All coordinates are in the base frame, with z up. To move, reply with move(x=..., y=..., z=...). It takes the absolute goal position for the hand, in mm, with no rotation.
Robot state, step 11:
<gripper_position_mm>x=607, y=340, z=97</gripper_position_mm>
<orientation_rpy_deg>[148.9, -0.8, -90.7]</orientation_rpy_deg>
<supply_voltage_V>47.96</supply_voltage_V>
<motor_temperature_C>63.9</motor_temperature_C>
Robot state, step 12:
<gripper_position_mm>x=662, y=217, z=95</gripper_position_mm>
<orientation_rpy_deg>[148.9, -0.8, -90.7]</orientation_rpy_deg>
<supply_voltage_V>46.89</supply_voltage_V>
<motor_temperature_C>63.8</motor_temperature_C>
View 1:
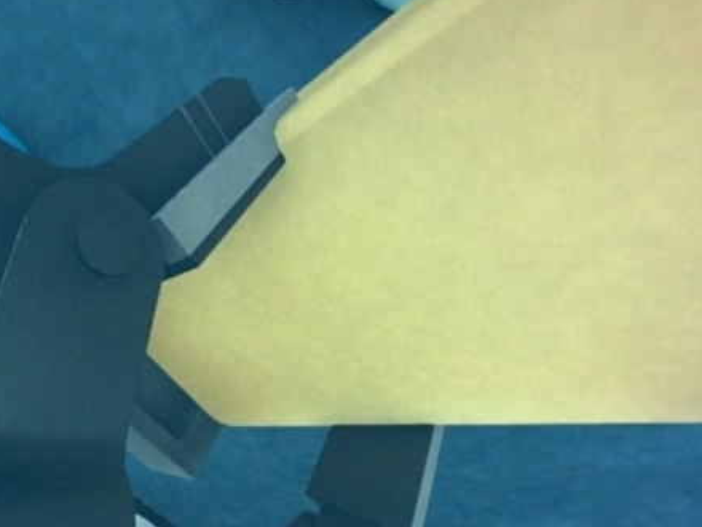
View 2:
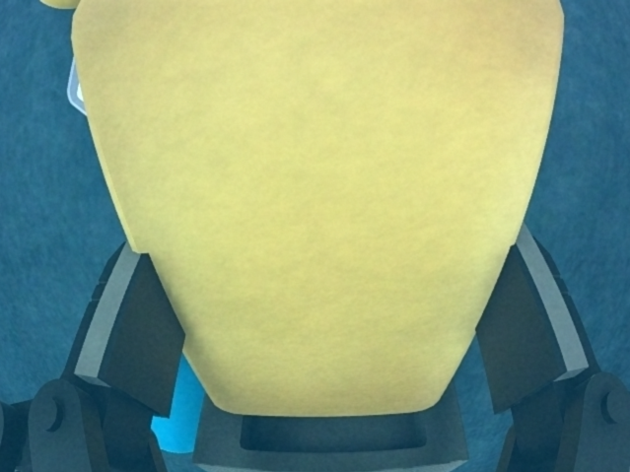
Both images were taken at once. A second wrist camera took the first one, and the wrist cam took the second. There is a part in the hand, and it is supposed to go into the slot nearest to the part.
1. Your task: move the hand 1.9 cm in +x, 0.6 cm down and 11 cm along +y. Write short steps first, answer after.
Now at x=662, y=217, z=95
Move by x=19, y=110, z=-6
x: 662 + 19 = 681
y: 217 + 110 = 327
z: 95 - 6 = 89
=> move(x=681, y=327, z=89)
